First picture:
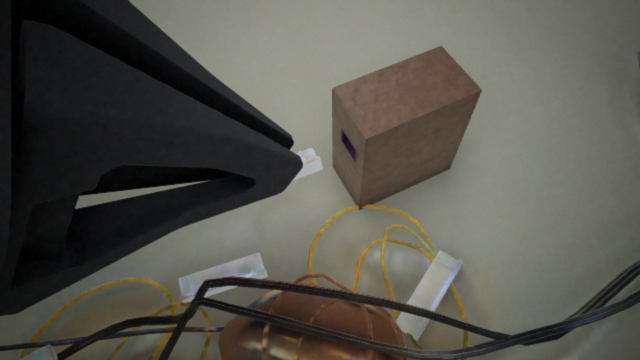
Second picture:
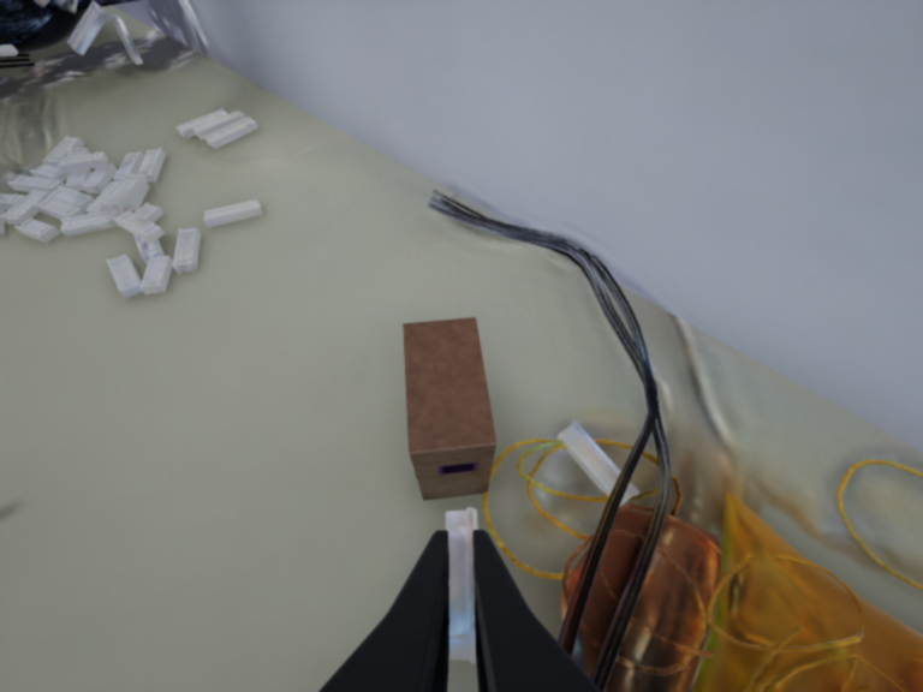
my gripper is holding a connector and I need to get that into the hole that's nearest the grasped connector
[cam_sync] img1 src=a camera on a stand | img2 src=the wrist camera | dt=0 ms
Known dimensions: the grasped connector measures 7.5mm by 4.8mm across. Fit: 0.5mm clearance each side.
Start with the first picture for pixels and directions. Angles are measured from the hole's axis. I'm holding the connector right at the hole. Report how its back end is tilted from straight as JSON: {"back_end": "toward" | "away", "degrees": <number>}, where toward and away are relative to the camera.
{"back_end": "away", "degrees": 6}
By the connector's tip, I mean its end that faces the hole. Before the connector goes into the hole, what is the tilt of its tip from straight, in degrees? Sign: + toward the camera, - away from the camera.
+6°
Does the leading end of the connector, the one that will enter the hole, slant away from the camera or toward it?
toward
